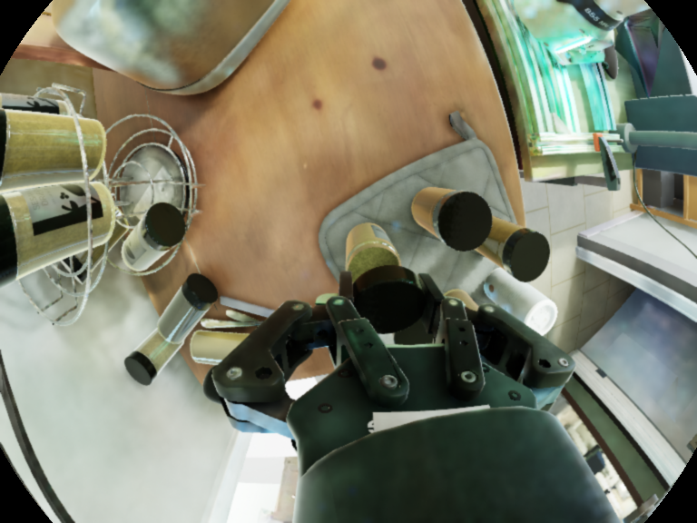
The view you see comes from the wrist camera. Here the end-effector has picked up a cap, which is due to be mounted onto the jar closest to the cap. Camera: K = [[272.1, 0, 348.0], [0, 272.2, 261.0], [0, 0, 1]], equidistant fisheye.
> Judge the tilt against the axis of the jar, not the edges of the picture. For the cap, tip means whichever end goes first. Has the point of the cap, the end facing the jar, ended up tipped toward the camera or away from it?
Toward the camera
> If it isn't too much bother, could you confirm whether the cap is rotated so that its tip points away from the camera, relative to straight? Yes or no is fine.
No
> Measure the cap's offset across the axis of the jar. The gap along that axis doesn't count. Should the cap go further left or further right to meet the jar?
left
